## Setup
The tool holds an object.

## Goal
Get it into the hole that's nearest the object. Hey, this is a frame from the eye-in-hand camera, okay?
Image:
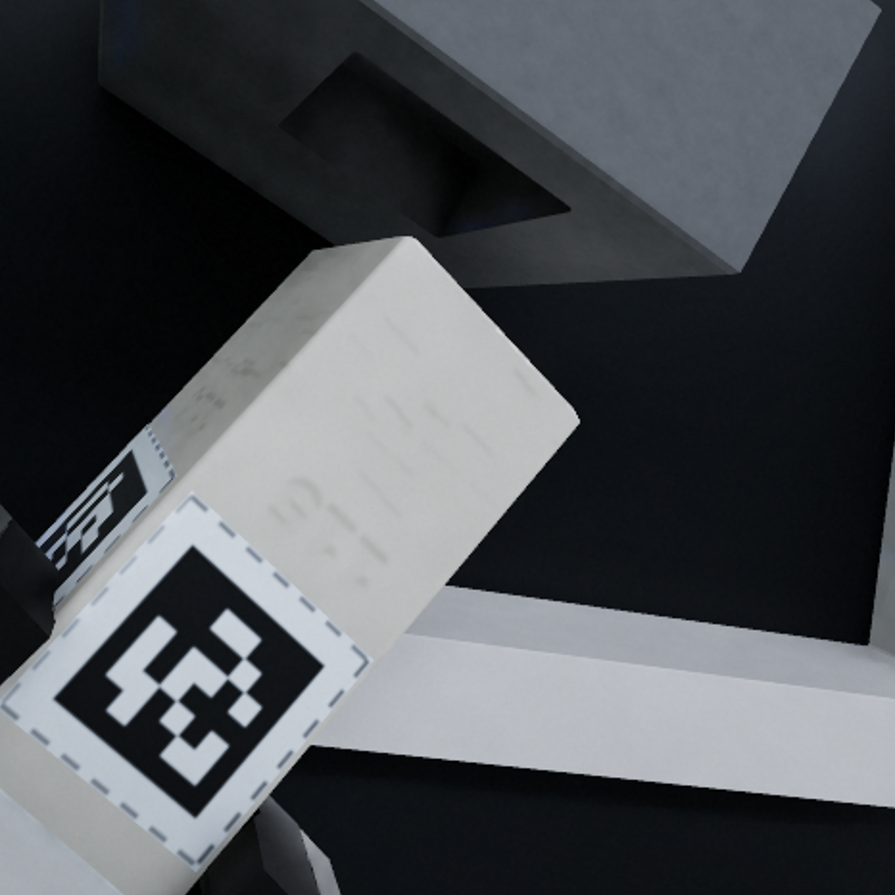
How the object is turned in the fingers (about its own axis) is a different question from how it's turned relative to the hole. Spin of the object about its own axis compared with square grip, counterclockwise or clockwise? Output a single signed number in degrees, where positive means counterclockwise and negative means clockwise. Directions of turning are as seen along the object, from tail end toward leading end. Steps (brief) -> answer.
Across its leading end, its midline runs from (354, 240) to (504, 398)
Square in the fingers, that would run from (352, 241) to (507, 399)
So it's rolled about 3° clockwise
So: -3

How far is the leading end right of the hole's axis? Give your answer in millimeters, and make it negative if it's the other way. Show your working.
Leading end at (431, 321), hole at (404, 162)
Gap along the axis ≈ 16.5 mm
Pushed straight in, it lands at (492, 217)
Its miss has a component of 104.4 px right
Scale that way ≈ 7.68 px/mm
Offset = 104.4 / 7.68 = 13.6 mm
So: 13.6

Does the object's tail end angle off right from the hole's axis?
No

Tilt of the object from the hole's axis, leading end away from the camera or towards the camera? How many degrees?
Away, 4°

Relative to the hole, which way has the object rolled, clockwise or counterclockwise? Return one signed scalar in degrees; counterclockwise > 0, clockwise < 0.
-2

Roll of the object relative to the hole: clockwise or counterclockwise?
Clockwise

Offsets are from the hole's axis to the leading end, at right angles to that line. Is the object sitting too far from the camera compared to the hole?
Yes

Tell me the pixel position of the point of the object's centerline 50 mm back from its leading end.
(167, 616)

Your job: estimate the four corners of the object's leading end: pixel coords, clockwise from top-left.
(313, 247), (412, 230), (587, 419), (444, 383)

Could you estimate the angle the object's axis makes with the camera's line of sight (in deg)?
72°

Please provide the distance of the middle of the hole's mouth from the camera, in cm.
9.7 cm

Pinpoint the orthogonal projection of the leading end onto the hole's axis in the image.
(341, 265)
